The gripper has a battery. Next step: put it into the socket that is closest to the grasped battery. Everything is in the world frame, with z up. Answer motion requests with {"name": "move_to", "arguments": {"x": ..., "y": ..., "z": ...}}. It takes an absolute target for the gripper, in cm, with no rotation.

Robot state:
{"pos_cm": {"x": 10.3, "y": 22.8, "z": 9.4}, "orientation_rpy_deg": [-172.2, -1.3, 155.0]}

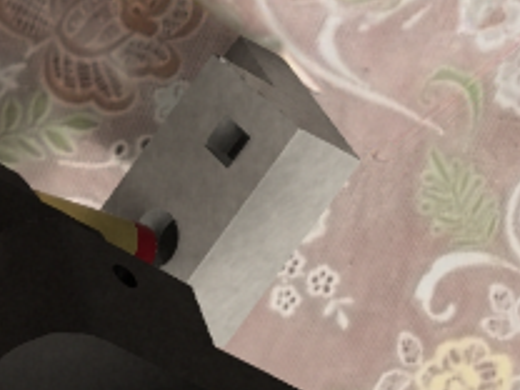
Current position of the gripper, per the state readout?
{"x": 10.3, "y": 22.8, "z": 9.4}
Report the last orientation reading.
[-172.2, -1.3, 155.0]
